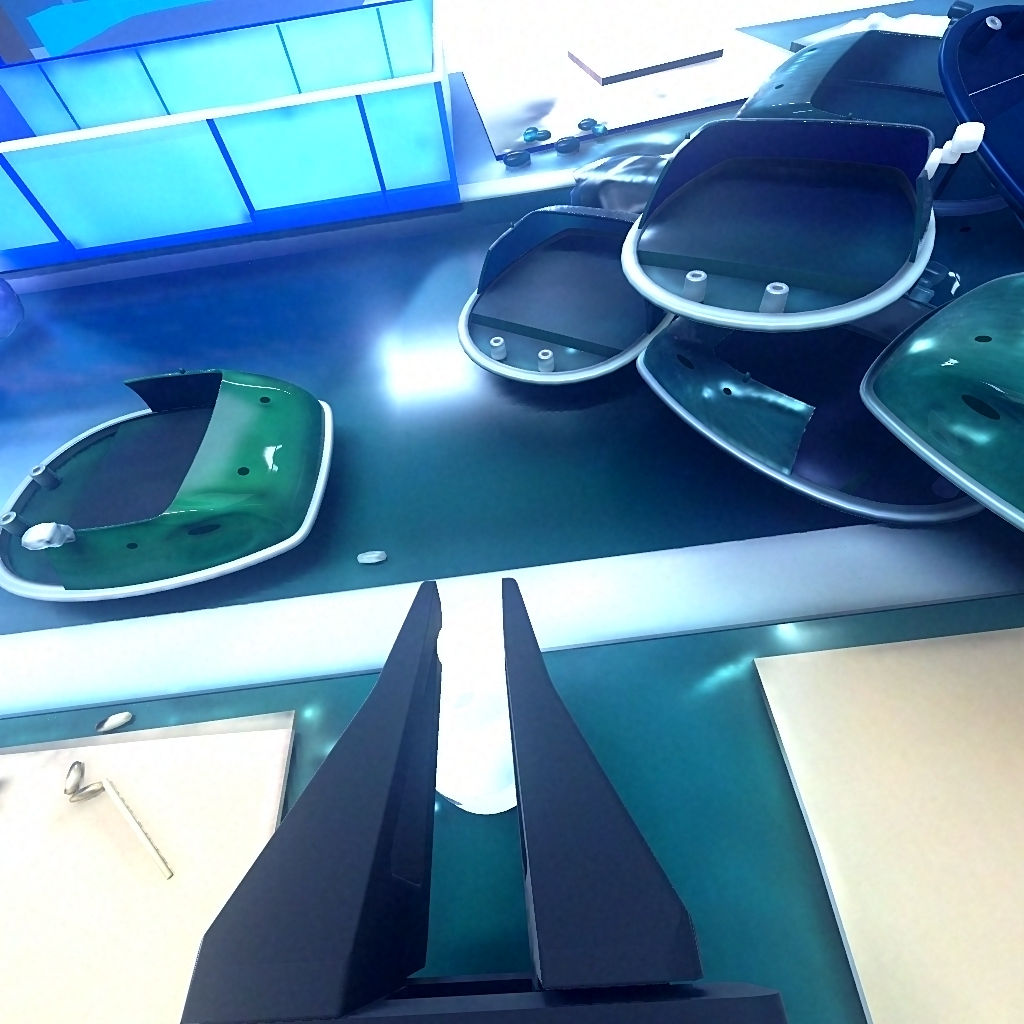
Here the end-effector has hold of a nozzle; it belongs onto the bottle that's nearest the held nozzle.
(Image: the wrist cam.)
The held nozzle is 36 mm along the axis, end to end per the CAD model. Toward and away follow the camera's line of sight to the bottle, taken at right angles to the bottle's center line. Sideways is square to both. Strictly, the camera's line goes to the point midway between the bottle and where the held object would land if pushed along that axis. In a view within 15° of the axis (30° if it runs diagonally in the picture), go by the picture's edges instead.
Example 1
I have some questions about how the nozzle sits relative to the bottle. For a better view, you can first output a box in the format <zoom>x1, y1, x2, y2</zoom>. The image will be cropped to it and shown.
<zoom>370, 510, 590, 730</zoom>
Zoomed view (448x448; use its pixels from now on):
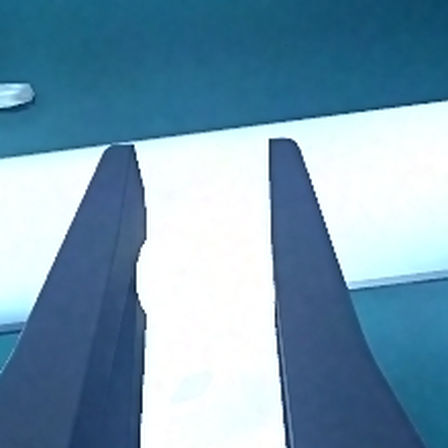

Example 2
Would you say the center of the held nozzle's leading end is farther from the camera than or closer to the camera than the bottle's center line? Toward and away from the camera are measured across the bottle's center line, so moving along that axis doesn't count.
Farther

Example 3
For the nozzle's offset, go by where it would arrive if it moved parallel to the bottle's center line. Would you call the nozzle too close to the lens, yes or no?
No

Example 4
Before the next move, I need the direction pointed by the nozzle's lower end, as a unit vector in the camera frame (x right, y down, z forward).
[0.01, 0.37, 0.93]

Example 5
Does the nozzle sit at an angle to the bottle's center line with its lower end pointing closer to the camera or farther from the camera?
Farther

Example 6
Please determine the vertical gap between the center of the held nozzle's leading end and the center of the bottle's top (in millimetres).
11.9

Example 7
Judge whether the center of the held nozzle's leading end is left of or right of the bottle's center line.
Right

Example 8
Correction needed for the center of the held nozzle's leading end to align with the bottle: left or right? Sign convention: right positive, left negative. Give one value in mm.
-8.2

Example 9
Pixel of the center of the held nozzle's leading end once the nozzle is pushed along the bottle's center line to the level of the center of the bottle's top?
(227, 322)

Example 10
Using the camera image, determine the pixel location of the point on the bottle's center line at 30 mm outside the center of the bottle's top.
(133, 281)

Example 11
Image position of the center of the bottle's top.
(181, 366)

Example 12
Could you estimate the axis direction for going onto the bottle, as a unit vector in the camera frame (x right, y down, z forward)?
[0.10, 0.60, 0.80]

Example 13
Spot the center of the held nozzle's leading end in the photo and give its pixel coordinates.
(213, 289)
